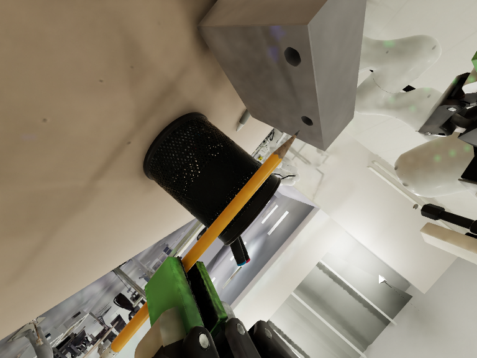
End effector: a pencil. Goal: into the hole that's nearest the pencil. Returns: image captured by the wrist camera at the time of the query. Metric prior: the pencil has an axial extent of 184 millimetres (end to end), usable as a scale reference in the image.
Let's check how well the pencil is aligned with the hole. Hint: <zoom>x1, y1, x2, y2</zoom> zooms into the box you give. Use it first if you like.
<zoom>240, 90, 340, 190</zoom>
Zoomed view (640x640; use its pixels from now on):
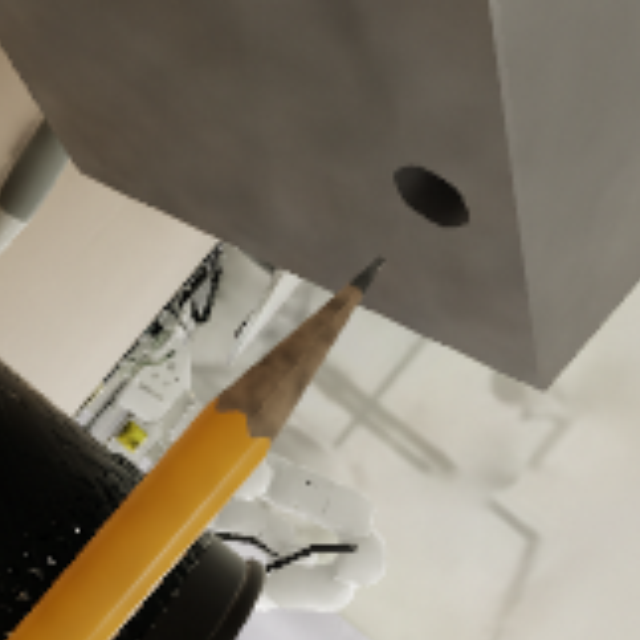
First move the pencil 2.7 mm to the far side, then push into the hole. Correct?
Not yet. That move goes the wrong way. Move the pencil 2.7 mm to the near side. Then slide it straight in.
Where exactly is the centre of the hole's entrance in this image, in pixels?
(430, 197)
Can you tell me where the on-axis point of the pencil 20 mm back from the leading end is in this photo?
(238, 428)
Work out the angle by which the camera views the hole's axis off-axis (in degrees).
64
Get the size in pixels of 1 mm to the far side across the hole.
5.6
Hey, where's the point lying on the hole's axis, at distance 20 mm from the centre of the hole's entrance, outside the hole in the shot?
(282, 373)
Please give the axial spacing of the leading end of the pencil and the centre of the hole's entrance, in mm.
5.7
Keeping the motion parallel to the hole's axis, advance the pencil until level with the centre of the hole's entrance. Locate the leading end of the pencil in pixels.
(423, 209)
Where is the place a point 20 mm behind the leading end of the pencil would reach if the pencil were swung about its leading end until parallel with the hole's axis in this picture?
(238, 428)
